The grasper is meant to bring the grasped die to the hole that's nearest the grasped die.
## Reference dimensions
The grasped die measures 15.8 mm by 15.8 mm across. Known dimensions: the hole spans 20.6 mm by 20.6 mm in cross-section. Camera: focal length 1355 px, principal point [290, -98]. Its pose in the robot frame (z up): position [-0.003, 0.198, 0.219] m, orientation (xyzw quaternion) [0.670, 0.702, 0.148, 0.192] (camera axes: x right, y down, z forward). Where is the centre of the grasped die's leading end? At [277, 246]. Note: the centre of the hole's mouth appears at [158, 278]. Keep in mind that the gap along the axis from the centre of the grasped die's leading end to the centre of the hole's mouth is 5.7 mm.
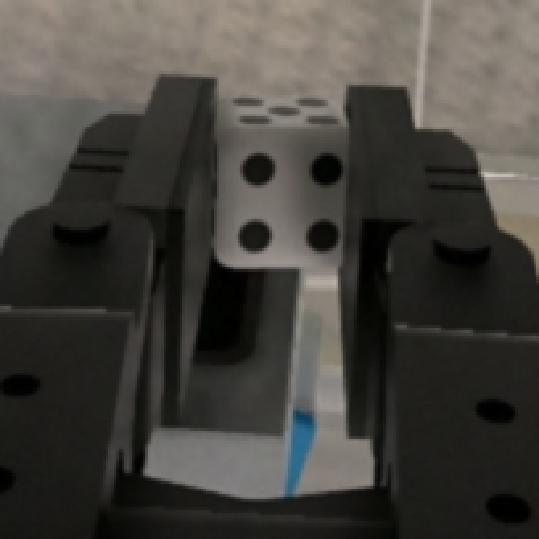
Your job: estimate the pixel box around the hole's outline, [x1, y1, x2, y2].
[50, 213, 256, 353]
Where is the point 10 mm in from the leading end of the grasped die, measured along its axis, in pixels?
[281, 161]
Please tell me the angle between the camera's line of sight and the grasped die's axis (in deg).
69.0
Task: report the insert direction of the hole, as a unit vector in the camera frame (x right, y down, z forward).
[-0.03, 0.88, 0.47]
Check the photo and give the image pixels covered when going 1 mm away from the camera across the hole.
6.2
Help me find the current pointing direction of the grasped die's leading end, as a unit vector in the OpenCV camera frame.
[-0.05, 0.99, 0.12]
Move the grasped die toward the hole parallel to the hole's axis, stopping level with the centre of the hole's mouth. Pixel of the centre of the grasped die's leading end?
[276, 284]
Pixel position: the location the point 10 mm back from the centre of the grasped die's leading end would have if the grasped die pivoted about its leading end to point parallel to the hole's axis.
[279, 177]
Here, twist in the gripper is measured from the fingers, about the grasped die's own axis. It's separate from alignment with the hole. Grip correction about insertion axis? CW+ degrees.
+9.2°
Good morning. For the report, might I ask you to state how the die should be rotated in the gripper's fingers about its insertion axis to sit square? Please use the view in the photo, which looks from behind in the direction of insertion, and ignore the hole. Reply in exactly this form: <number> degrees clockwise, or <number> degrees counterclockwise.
9.2 degrees clockwise
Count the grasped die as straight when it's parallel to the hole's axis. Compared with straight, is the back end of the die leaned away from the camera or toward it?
Away from the camera
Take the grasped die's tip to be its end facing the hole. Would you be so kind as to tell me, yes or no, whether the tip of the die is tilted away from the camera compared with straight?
No
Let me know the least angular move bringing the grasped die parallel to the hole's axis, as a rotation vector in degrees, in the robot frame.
[0, 21, 0]
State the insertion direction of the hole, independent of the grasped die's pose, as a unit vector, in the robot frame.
[1.00, 0.00, 0.00]
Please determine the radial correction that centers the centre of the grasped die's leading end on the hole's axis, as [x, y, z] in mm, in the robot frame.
[0.0, -13.6, 0.5]
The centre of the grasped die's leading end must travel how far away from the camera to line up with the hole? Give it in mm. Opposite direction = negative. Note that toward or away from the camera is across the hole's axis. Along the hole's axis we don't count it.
1
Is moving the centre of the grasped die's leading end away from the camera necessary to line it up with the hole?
yes
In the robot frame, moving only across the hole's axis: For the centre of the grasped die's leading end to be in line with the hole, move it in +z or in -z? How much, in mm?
0 mm
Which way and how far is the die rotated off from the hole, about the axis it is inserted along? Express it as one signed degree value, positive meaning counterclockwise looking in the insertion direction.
+11.9°
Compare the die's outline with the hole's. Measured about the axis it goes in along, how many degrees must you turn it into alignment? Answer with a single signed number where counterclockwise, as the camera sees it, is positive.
-11.9 degrees
